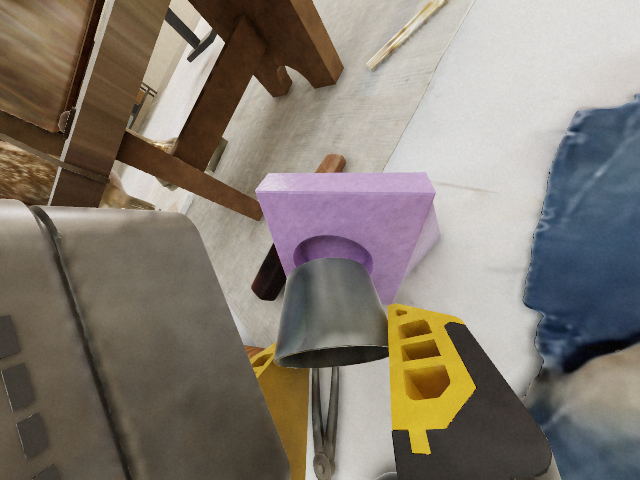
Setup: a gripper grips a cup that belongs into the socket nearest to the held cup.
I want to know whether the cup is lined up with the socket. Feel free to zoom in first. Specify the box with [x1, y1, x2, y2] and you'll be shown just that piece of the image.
[220, 200, 420, 400]
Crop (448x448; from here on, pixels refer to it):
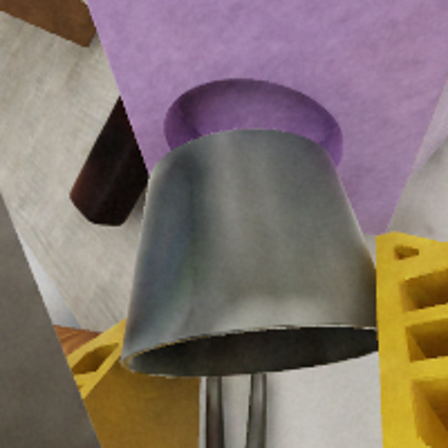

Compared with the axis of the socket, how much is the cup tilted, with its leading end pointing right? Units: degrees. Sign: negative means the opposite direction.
-14

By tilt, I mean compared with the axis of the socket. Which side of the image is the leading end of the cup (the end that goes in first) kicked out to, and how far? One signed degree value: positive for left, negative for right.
14°

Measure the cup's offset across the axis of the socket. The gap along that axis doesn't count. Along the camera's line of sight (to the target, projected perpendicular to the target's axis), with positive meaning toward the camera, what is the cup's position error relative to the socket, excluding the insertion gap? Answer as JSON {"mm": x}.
{"mm": 7.3}

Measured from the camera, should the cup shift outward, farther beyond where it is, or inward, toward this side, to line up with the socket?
Outward

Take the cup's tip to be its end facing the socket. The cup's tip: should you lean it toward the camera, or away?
away

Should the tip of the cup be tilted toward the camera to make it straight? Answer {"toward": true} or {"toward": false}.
{"toward": false}

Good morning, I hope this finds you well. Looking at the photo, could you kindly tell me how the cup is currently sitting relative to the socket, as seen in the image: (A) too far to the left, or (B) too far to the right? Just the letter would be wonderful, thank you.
A

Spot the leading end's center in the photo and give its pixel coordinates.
(241, 176)

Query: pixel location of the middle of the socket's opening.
(251, 144)

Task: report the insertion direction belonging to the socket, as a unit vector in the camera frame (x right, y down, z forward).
[0.17, -0.70, 0.69]

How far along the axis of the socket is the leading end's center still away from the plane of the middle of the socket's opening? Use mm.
17.5 mm

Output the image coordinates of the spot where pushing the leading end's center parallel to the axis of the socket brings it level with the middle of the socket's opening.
(248, 129)

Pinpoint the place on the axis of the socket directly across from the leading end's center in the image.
(243, 191)

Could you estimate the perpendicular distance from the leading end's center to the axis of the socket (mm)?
7.4
